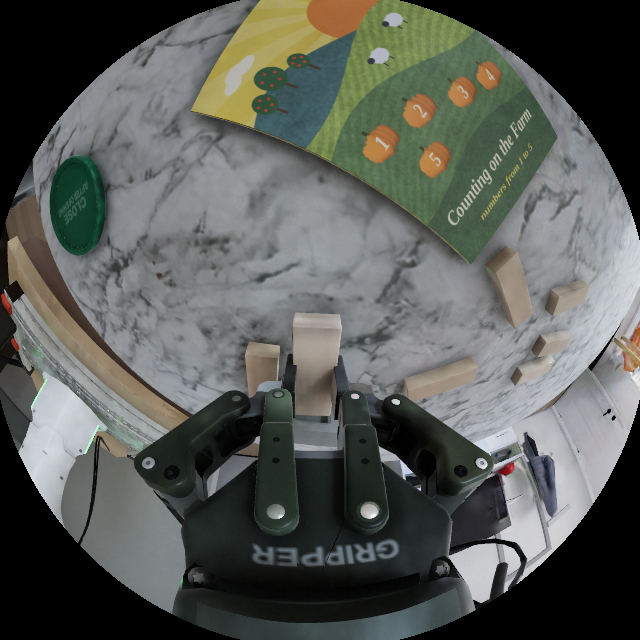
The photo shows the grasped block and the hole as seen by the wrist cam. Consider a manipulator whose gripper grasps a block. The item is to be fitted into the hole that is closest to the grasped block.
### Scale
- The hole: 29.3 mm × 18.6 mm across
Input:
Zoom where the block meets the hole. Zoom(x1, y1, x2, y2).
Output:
zoom(230, 260, 440, 470)
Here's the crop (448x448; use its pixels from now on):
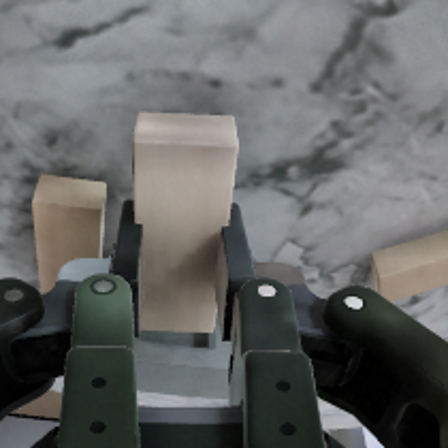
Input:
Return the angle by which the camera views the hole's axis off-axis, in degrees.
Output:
32 degrees
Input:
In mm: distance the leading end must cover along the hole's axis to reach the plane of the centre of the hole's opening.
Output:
16.0 mm
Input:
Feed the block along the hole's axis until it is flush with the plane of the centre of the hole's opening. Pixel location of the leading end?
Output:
(169, 337)
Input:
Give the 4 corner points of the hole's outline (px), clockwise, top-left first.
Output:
(141, 299), (215, 308), (216, 349), (137, 340)
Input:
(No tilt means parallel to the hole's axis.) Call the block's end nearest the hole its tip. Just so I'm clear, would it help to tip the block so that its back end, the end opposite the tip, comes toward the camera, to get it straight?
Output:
Yes
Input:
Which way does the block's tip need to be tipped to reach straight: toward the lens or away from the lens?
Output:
Away from the lens, by 3°.
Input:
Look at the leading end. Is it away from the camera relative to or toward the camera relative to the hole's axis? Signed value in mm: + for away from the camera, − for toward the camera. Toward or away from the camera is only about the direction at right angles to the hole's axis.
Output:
-6.7
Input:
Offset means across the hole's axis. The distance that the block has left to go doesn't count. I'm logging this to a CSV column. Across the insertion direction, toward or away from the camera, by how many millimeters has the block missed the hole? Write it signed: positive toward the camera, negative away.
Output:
6.7
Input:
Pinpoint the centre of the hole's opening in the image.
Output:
(177, 324)
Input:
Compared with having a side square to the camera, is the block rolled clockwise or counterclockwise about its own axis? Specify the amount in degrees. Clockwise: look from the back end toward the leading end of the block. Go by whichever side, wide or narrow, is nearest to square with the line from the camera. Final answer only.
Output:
counterclockwise, 1 degree
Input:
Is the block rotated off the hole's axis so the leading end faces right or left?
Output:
right
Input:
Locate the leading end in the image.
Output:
(176, 315)
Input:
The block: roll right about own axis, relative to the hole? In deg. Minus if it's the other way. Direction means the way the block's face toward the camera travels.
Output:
1
